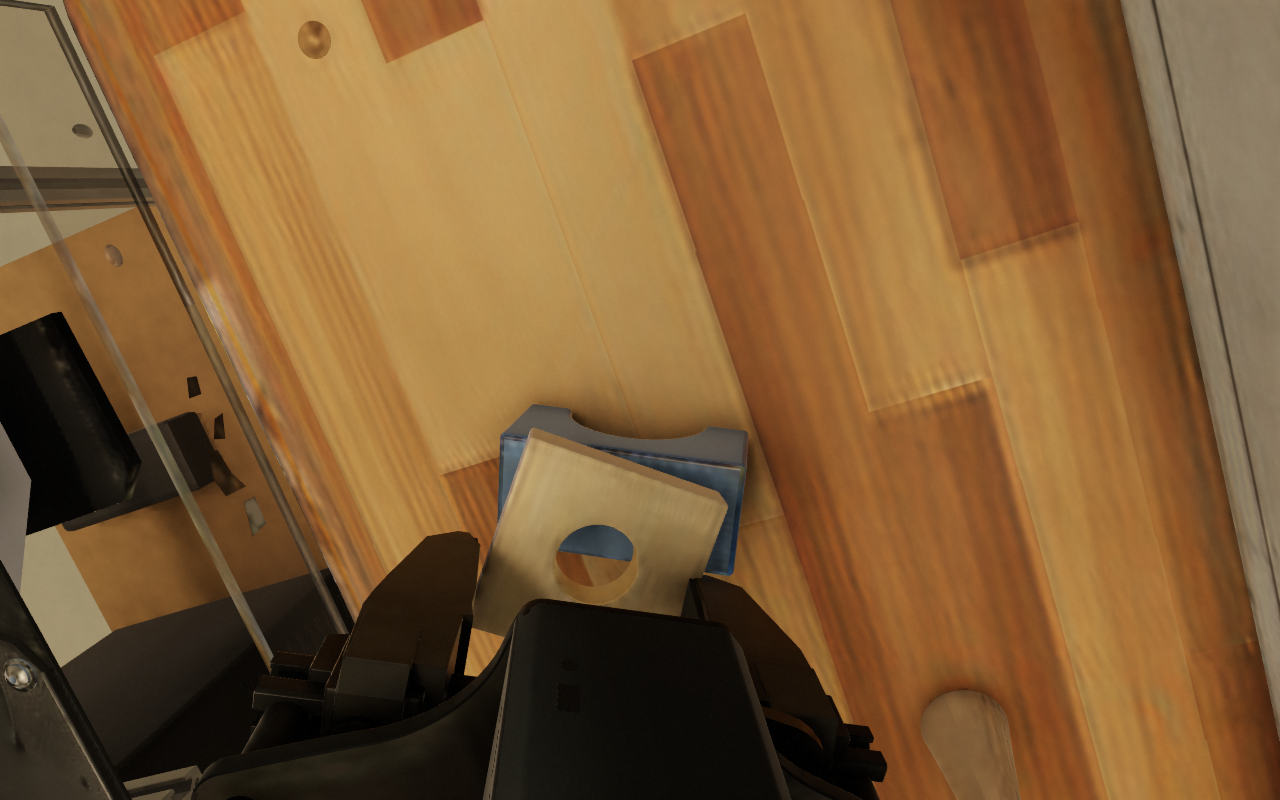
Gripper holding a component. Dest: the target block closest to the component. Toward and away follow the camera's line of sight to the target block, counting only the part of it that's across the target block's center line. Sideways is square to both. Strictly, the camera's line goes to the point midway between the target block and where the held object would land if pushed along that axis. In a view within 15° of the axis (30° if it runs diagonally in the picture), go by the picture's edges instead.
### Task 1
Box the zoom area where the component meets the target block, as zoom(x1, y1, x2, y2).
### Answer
zoom(370, 310, 800, 740)
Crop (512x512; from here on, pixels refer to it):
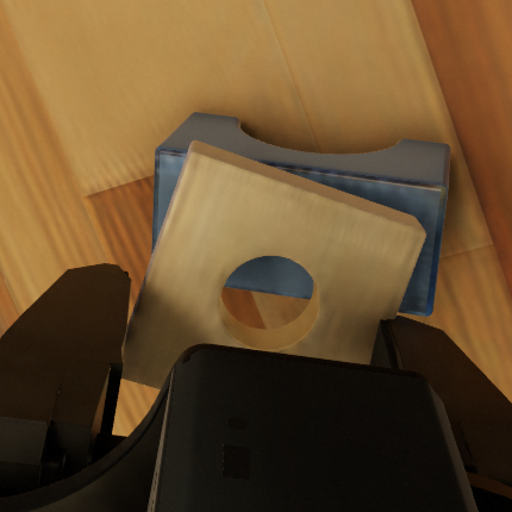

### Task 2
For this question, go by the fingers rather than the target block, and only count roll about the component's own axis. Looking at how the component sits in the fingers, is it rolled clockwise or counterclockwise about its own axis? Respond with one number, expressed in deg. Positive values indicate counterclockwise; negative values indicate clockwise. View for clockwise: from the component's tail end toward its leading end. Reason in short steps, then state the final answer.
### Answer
Across its leading end, its midline runs from (154, 246) to (379, 317)
Square in the fingers, that would run from (149, 265) to (384, 299)
So it's rolled about 9° clockwise
Answer: -9

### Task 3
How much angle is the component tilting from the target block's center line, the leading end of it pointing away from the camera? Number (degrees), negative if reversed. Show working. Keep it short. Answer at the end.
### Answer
Leading end at (269, 282)
10 mm back along its center line: (271, 302)
If it were straight, that would be at (257, 307)
The difference has a component of 10.0 px toward the camera
At about 5.12 px/mm, that's 10.0 / 5.12 = 2.0 mm
Its tail end leans asin(2.0 / 10) = 12° that way, so its leading end points away from the camera
Answer: 12

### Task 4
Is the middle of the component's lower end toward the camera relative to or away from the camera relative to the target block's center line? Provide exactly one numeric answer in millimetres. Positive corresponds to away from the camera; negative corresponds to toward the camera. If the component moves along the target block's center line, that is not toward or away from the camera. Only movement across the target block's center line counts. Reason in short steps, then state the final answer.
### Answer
Leading end at (269, 282), target block at (293, 233)
Gap along the axis ≈ 22.8 mm
Pushed straight on, it lands at (291, 235)
Its miss has a component of 1.9 px away from the camera
Scale that way ≈ 4.43 px/mm
Offset = 1.9 / 4.43 = 0.4 mm
Answer: 0.4

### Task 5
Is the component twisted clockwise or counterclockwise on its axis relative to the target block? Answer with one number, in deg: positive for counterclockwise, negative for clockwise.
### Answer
-15

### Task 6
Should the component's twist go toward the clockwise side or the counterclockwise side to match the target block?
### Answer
counterclockwise

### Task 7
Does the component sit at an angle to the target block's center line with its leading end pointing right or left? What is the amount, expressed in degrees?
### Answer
left, 11 degrees

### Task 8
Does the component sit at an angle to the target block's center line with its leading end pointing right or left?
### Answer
left
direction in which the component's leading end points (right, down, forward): [-0.10, -0.16, 0.98]
